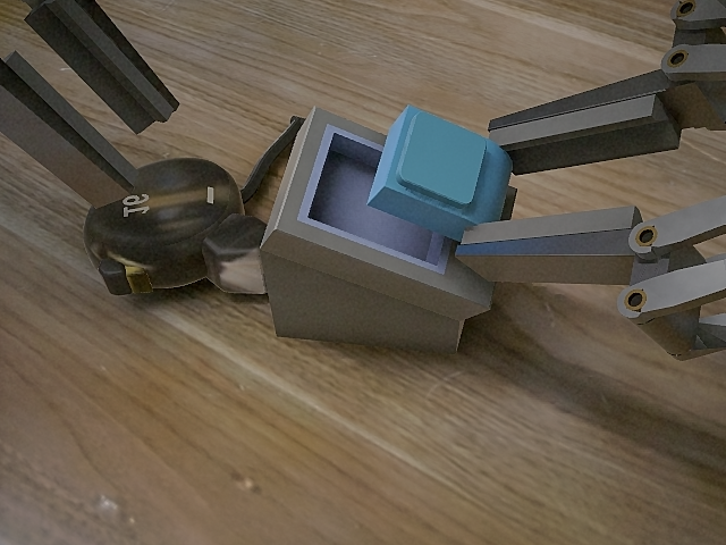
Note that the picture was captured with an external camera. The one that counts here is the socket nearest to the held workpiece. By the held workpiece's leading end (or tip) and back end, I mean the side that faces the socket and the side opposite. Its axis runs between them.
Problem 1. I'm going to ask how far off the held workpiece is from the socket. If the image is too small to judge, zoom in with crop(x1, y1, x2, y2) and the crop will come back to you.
crop(180, 50, 630, 500)
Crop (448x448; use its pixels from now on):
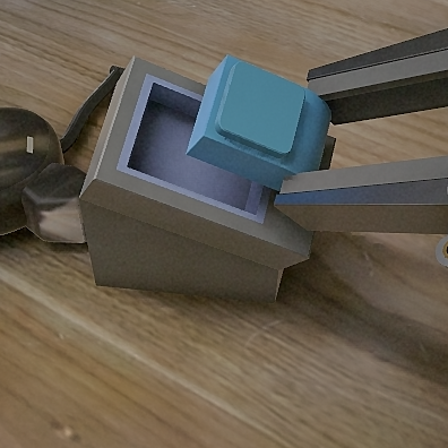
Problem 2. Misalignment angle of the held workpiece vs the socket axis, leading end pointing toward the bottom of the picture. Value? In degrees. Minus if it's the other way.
1
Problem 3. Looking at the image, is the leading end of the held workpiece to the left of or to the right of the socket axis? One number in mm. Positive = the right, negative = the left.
18.3
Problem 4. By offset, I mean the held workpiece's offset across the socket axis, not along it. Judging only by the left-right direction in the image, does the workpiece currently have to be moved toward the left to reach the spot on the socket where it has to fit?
Yes
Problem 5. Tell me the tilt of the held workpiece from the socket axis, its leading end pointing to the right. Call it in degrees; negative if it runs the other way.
1
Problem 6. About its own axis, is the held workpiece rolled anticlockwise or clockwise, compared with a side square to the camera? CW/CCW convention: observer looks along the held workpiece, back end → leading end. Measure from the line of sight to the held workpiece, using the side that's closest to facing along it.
anticlockwise
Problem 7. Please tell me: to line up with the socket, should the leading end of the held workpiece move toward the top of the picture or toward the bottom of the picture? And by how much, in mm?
3.4 mm down
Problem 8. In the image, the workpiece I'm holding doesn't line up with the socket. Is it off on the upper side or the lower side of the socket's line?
upper
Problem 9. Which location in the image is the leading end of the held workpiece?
(257,140)
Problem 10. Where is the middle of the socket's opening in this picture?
(204,148)
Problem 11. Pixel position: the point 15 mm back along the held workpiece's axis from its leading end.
(274,125)
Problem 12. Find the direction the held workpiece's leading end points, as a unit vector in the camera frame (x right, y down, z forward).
[-0.29, 0.24, 0.92]
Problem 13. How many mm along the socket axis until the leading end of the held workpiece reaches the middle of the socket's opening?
5.7 mm
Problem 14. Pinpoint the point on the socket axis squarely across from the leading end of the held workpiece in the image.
(210,143)
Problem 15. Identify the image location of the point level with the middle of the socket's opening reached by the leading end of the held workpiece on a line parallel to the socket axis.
(251,144)
